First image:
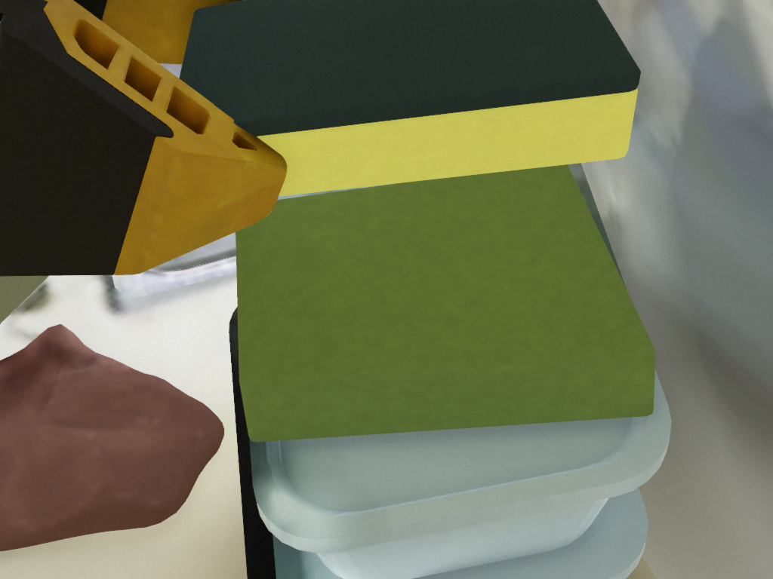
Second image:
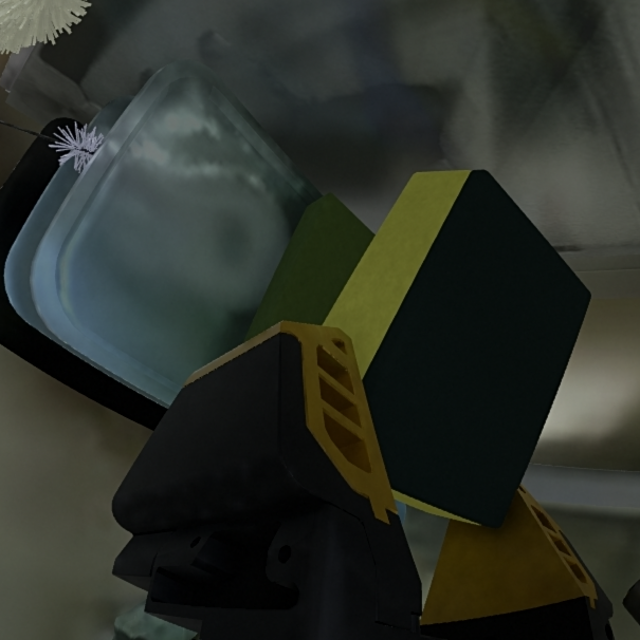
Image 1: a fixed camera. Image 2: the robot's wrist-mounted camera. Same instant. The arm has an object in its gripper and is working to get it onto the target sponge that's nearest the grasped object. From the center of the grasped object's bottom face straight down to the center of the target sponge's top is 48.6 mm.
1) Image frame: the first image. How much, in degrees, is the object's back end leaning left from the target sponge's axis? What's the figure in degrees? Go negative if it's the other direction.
7
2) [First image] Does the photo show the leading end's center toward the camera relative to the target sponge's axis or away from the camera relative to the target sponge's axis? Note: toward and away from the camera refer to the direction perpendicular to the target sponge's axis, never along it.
away
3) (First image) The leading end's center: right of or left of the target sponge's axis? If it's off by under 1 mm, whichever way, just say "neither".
left
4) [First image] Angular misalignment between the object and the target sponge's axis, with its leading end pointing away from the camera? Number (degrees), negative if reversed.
-12
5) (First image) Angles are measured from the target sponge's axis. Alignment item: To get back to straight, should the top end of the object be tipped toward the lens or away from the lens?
The top end should be tipped 12° toward the lens.
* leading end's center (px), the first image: (395, 115)
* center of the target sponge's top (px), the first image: (426, 273)
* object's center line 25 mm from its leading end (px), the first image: (378, 24)
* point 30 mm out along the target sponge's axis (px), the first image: (422, 193)
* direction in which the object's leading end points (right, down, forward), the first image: [0.17, 0.81, 0.57]
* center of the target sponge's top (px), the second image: (344, 341)
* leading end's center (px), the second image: (429, 348)
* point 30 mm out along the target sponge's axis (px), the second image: (403, 345)
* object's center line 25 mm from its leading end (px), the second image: (487, 351)
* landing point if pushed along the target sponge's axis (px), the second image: (326, 340)
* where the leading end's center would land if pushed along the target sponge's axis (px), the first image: (404, 250)
